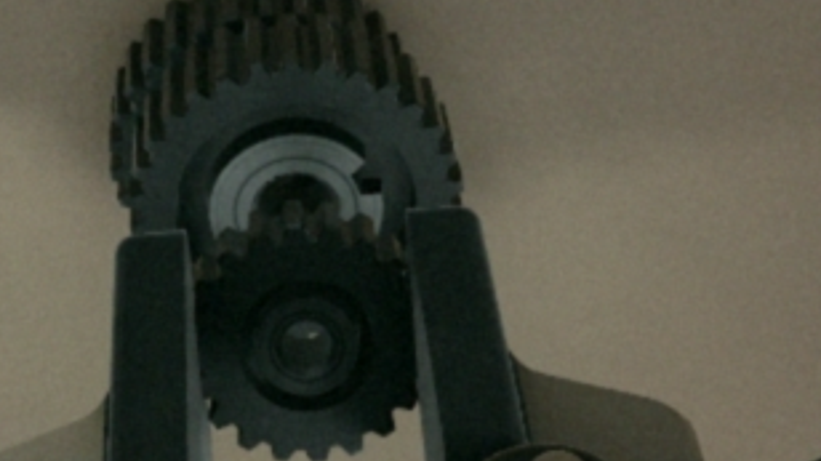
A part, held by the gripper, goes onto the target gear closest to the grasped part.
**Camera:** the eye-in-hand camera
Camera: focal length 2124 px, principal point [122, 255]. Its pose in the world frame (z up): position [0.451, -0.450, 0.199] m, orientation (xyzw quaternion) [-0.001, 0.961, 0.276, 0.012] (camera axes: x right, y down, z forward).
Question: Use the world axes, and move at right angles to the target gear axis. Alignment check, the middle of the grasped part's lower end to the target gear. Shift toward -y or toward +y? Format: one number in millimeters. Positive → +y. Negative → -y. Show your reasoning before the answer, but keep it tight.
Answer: Move to the right ≈ 0.1 mm, along [-0.99, -0.11, 0.00]
Move away from the viewer ≈ -3.4 mm, along [-0.11, 0.99, 0.00]
y: 0.1 × -0.11 + -3.4 × 0.99 = -3.4 mm
=> -3.4

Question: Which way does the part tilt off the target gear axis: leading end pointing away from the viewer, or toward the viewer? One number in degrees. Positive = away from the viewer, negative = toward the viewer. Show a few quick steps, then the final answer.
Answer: If it were straight, the part would be seen about 34° from end-on
It's seen about 16° from end-on
Its back end leans 34 - 16 = 18° toward the viewer, so its leading end points away from the viewer
=> 18

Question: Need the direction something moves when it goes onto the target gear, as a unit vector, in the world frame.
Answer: [0.00, 0.00, -1.00]

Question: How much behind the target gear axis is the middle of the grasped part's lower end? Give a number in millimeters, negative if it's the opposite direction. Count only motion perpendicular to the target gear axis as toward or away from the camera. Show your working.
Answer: Leading end at [304, 315], target gear at [295, 210]
Gap along the axis ≈ 13.4 mm
Pushed straight on, it lands at [297, 240]
Its miss has a component of 29.4 px away from the viewer
Scale that way ≈ 8.75 px/mm
Offset = 29.4 / 8.75 = 3.4 mm
=> 3.4

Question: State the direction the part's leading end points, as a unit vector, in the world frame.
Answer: [-0.03, 0.30, -0.95]

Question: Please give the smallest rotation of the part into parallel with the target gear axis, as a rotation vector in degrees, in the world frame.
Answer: [-17, -2, 0]

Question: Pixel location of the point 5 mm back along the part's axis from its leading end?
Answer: [305, 331]

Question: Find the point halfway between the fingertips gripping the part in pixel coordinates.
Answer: [305, 306]

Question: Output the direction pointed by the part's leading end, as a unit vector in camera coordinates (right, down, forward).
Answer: [0.06, -0.25, 0.97]

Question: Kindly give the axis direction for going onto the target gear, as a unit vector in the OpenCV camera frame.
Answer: [0.02, -0.53, 0.85]

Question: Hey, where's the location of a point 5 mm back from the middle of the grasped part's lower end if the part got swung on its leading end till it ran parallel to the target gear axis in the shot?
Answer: [306, 346]

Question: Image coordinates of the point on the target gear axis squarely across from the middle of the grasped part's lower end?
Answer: [302, 285]
